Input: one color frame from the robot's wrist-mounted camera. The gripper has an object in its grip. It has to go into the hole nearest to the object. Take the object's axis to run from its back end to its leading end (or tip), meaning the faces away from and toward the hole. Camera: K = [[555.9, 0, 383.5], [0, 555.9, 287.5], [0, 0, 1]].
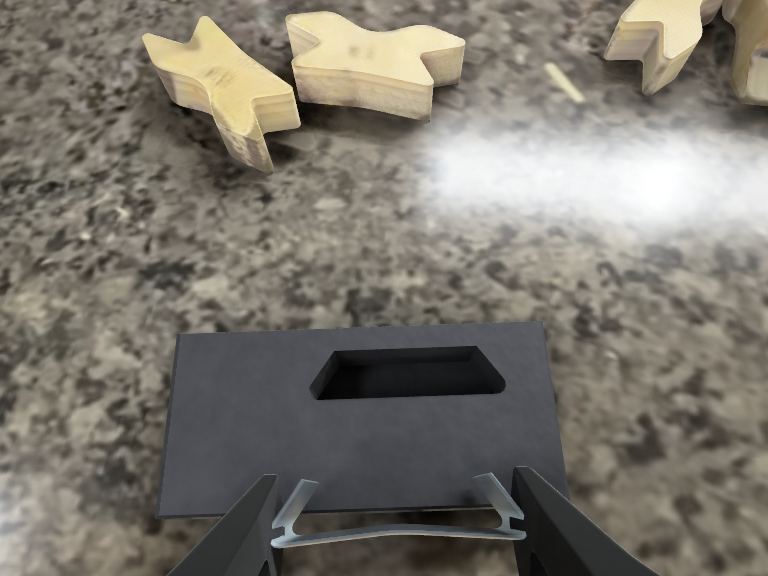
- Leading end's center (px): [396, 506]
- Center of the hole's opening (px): [406, 372]
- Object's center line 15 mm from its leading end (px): [397, 508]
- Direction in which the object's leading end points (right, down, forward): [0.01, 0.35, 0.94]

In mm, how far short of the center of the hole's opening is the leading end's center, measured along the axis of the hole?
Hard to tell when looking along the axis: probably 0 to 6 mm. A look from the side would help.
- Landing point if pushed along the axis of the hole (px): [396, 507]

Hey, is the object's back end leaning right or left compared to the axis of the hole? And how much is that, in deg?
0°

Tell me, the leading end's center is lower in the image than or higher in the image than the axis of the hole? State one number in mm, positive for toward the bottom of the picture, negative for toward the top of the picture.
30.5

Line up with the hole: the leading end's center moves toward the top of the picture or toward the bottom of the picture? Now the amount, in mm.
30.5 mm up

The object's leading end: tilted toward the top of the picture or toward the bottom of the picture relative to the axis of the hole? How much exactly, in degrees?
3° up

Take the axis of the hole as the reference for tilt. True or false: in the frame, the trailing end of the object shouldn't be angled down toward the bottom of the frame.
True
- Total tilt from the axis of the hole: 3°
